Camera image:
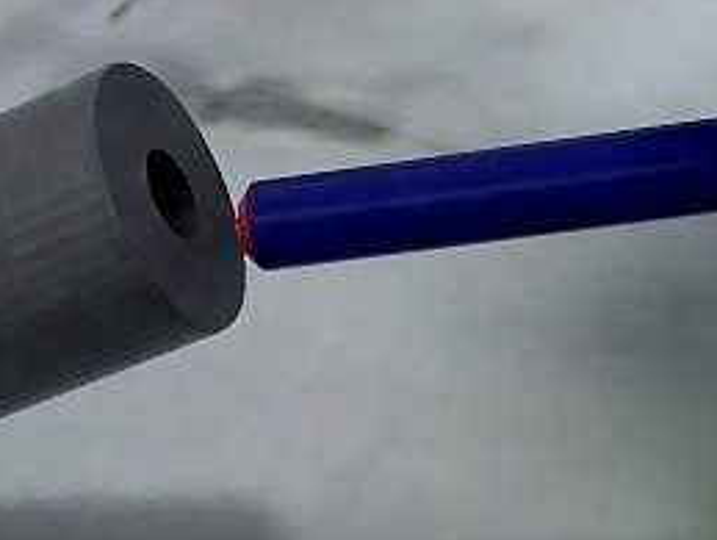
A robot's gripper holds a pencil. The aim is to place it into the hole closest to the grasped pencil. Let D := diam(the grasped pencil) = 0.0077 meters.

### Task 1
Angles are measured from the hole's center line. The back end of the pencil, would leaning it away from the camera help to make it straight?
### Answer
No
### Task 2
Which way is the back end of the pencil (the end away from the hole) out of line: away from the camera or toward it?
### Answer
Away from the camera
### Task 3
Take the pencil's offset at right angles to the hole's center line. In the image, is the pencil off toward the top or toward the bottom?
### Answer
Bottom
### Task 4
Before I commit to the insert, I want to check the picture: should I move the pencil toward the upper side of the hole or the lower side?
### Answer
Move it toward the upper side in the picture.
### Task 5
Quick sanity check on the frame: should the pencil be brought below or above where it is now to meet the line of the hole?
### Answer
Above
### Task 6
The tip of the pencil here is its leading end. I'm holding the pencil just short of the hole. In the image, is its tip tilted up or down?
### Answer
Up
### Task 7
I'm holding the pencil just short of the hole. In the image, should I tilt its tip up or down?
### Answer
Down
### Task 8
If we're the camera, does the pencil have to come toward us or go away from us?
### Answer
away from us
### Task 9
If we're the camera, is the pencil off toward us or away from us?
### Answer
toward us
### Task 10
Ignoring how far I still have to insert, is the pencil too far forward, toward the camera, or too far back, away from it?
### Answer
It's too far forward.
